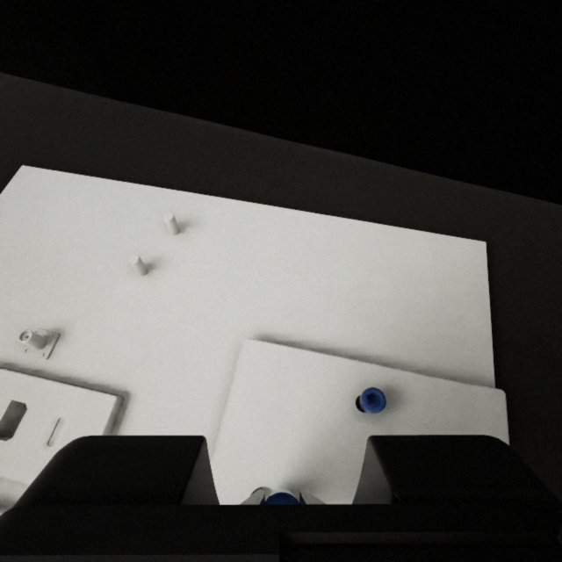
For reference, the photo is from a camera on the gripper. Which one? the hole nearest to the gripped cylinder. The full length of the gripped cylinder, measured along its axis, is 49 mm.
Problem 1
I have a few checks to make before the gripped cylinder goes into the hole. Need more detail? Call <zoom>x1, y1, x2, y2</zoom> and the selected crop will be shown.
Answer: <zoom>220, 450, 330, 560</zoom>
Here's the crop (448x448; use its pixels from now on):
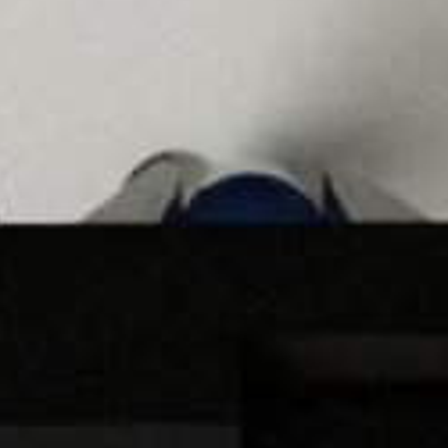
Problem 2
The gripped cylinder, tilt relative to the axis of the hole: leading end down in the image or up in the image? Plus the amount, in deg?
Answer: Unclear from this view: somewhere between 13 deg up and 28 deg down. A closer look or another angle would help.
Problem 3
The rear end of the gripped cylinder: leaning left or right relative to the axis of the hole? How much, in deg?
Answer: Unclear from this view: probably between 24 deg left and 17 deg right. A closer look or another angle would help.
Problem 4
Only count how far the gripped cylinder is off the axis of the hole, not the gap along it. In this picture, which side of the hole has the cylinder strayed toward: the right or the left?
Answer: It has strayed toward the right.
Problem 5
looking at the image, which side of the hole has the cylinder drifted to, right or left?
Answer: right
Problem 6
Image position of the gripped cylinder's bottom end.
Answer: [253, 236]
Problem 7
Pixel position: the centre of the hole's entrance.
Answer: [176, 231]
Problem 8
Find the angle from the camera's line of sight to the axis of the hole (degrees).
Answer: 8 deg
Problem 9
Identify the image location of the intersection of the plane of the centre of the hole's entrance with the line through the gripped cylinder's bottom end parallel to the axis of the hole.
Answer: [254, 232]
